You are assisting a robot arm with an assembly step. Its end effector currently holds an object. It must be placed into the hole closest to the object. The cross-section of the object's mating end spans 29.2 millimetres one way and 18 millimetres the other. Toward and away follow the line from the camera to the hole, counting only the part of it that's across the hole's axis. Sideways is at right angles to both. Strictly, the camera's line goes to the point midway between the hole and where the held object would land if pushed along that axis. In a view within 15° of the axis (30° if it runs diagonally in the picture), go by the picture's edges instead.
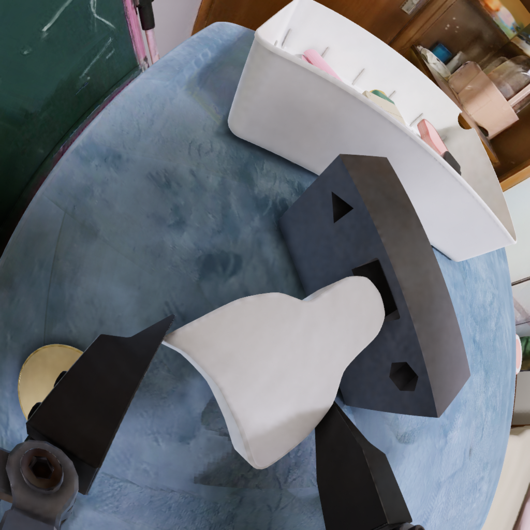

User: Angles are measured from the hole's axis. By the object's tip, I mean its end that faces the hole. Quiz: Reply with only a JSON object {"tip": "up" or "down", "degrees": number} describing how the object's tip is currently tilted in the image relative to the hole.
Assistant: {"tip": "up", "degrees": 8}
